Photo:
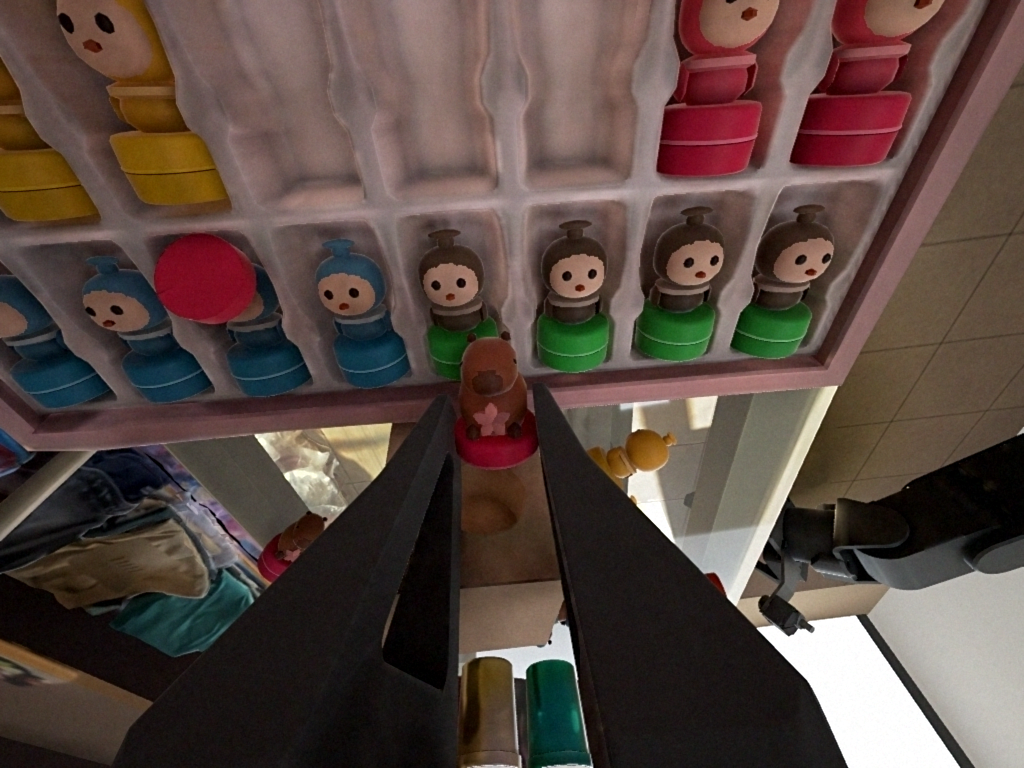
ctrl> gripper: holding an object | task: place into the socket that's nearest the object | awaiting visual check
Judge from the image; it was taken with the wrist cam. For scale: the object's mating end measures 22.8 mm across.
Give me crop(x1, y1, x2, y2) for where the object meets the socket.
crop(320, 150, 680, 510)
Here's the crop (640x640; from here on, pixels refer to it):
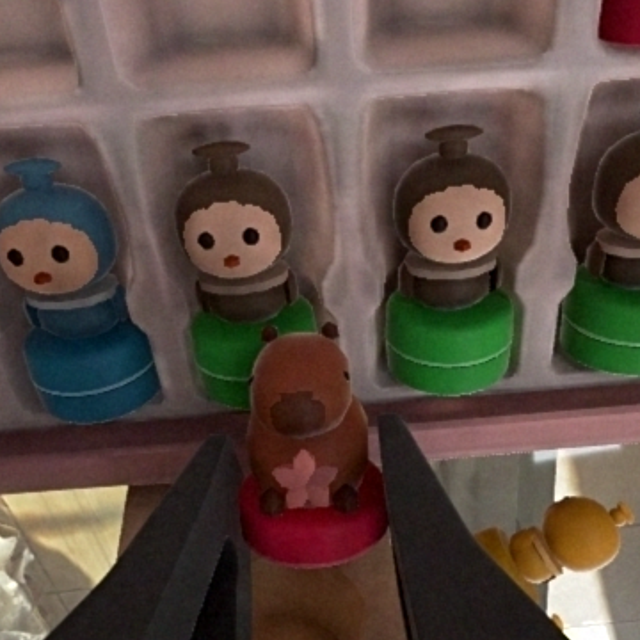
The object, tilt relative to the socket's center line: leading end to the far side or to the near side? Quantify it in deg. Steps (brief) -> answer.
If it were straight, the object would be seen about 45° from end-on
It's seen about 52° from end-on
Its rear end leans 52 - 45 = 7° to the far side, so its leading end points to the near side
So: 7° to the near side
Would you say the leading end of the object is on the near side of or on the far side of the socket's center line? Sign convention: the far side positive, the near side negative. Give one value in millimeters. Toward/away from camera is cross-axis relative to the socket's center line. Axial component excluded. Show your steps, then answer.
Leading end at (315,518), socket at (290,613)
Gap along the axis ≈ 23.0 mm
Pushed straight in, it lands at (305,613)
Its miss has a component of 1.6 px to the far side
Scale that way ≈ 4.82 px/mm
Offset = 1.6 / 4.82 = 0.3 mm
So: 0.3
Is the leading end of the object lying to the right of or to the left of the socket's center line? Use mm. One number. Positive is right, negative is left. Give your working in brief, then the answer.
Leading end at (315,518), socket at (290,613)
Gap along the axis ≈ 23.0 mm
Pushed straight in, it lands at (305,613)
Its miss has a component of 14.5 px right
Scale that way ≈ 5.83 px/mm
Offset = 14.5 / 5.83 = 2.5 mm
So: 2.5
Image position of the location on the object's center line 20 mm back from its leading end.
(304,402)
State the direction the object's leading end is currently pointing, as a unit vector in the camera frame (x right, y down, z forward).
[0.06, 0.87, 0.49]
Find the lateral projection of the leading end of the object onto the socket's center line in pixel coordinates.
(298,518)
